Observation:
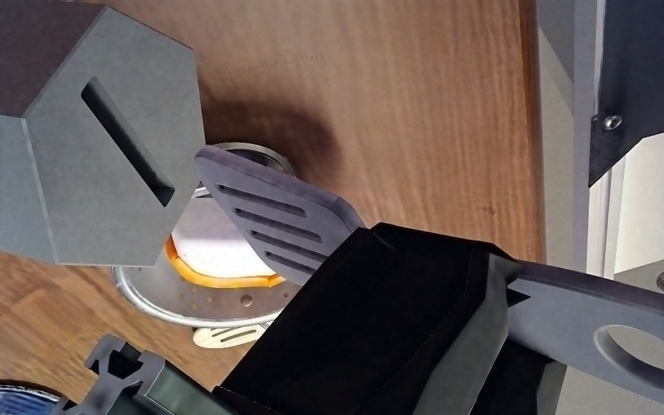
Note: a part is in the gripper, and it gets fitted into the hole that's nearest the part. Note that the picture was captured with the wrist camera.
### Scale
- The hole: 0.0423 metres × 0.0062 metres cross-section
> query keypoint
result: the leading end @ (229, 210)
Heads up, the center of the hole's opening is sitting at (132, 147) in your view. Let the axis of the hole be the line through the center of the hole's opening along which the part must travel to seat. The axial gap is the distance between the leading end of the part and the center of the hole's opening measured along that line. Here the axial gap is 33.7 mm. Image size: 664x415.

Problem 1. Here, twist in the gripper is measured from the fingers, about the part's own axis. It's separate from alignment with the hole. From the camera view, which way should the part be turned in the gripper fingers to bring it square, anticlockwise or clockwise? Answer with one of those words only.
anticlockwise
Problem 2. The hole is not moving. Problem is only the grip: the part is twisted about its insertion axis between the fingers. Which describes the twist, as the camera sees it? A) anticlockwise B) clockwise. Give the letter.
B
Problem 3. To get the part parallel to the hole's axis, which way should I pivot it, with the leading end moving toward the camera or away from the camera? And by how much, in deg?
17.3° toward
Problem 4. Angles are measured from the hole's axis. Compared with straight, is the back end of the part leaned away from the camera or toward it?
Toward the camera
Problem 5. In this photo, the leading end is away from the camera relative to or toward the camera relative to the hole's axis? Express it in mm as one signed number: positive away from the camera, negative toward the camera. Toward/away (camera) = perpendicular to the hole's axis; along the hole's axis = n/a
-7
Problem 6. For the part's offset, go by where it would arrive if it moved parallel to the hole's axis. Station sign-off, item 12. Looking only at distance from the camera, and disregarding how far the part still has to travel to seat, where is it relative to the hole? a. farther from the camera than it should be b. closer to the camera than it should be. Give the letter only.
b
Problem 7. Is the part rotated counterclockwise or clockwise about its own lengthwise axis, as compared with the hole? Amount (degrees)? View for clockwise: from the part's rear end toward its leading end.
4.4° clockwise
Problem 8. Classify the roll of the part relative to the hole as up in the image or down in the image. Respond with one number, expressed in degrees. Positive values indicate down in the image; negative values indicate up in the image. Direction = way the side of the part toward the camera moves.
-4.4
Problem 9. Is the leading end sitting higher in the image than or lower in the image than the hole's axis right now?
lower
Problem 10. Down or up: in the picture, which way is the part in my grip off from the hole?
down
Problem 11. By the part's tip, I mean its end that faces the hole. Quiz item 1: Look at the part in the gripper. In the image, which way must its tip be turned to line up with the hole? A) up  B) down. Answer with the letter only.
B
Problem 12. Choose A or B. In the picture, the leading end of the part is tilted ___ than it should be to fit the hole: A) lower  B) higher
B
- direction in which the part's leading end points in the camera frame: [-0.72, -0.20, 0.66]
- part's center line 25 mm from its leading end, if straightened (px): (336, 231)
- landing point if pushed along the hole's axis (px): (104, 187)
